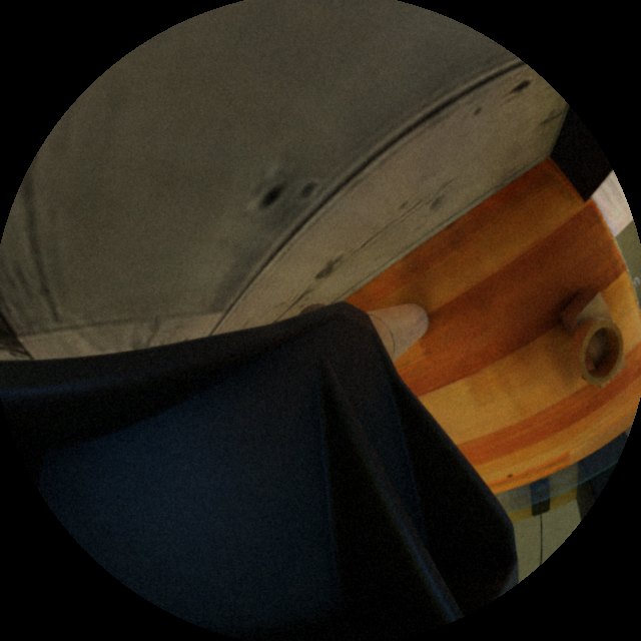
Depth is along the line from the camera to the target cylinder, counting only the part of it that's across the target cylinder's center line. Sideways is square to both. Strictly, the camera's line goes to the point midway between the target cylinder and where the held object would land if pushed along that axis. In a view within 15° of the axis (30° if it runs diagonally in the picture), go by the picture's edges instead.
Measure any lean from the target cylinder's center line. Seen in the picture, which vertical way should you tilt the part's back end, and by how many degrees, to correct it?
Down, 17°

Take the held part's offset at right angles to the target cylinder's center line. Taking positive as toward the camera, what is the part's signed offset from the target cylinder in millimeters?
+3.1 mm

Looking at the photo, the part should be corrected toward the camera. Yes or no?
No

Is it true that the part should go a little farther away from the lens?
Yes
